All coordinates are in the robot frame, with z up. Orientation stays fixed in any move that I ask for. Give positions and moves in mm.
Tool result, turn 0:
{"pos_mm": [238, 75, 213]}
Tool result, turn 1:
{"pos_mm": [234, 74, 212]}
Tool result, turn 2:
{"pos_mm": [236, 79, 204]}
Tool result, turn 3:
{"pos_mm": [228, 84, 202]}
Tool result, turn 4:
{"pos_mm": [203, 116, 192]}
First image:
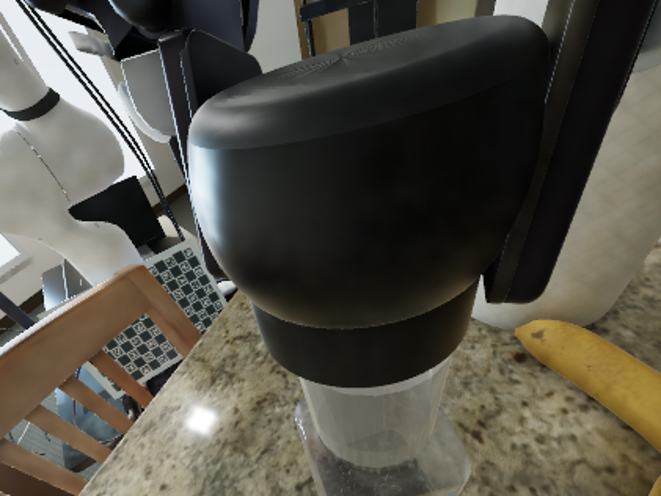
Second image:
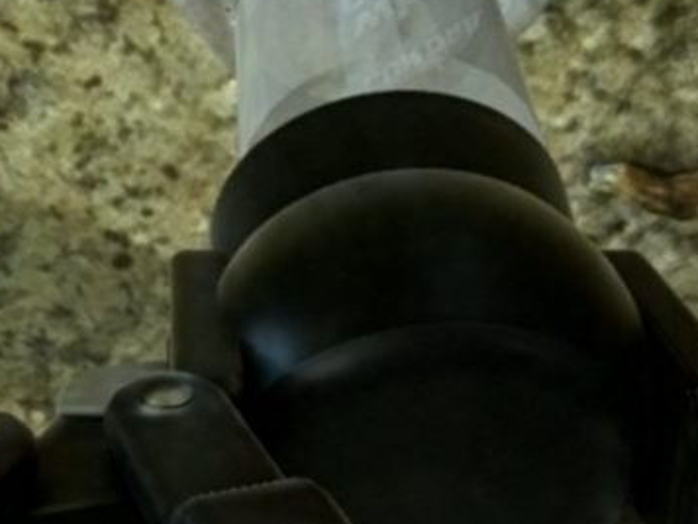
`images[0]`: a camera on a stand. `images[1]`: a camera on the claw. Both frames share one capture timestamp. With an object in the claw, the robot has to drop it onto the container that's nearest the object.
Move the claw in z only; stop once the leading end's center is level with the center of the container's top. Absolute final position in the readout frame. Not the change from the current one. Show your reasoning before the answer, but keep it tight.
Now at [203, 116, 192]
Move by [0, 0, -9]
x: 203 + 0 = 203
y: 116 + 0 = 116
z: 192 - 9 = 183
Final answer: [203, 116, 183]

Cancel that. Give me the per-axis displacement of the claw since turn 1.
[-31, 42, -20]
